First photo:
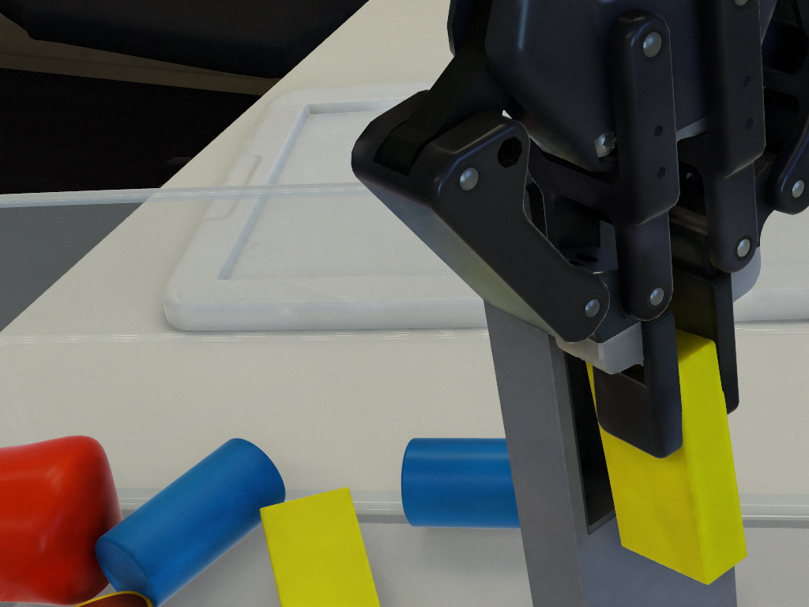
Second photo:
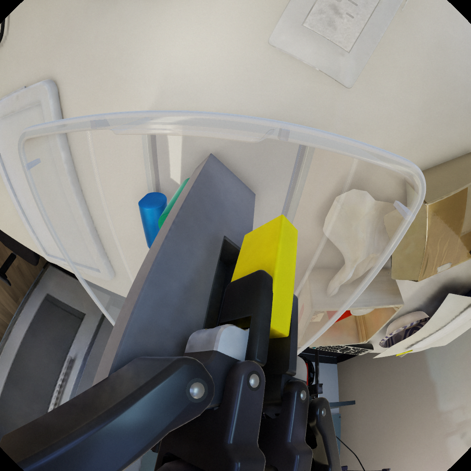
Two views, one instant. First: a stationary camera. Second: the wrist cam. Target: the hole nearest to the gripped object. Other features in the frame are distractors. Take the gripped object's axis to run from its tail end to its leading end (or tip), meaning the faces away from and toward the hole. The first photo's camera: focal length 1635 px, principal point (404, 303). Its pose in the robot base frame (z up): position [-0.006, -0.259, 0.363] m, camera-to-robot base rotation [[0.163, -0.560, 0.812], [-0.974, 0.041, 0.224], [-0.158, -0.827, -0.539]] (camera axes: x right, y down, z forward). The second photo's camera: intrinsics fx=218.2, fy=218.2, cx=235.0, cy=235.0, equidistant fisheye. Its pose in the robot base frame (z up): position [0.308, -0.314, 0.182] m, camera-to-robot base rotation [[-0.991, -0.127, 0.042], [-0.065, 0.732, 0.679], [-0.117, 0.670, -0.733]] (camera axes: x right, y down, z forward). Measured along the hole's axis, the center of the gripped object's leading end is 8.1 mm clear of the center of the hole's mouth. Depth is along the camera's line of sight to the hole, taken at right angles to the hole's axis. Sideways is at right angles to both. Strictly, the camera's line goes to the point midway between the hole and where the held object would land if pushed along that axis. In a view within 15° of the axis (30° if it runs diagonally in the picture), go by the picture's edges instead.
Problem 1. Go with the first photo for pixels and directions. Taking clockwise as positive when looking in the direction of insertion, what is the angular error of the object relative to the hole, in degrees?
1.9°
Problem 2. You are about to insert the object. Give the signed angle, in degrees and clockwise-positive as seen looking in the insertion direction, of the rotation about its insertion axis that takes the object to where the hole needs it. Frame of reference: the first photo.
-1.9°
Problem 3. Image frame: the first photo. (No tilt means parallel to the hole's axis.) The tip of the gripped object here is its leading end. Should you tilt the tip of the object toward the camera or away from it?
toward
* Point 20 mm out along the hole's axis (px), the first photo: (664, 441)
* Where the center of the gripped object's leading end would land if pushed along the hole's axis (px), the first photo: (598, 419)
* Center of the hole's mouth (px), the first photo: (603, 409)
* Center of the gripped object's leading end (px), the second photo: (241, 283)
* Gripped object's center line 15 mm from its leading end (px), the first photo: (667, 449)
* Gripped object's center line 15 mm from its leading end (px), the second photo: (263, 275)
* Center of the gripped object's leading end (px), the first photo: (622, 431)
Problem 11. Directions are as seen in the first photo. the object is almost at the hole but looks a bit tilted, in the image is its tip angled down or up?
its tip is angled down.
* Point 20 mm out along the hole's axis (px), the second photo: (256, 275)
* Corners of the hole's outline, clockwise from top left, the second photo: (223, 238), (245, 254), (233, 351), (202, 338)
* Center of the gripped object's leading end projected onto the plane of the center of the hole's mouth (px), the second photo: (231, 288)
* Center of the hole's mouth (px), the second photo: (227, 288)
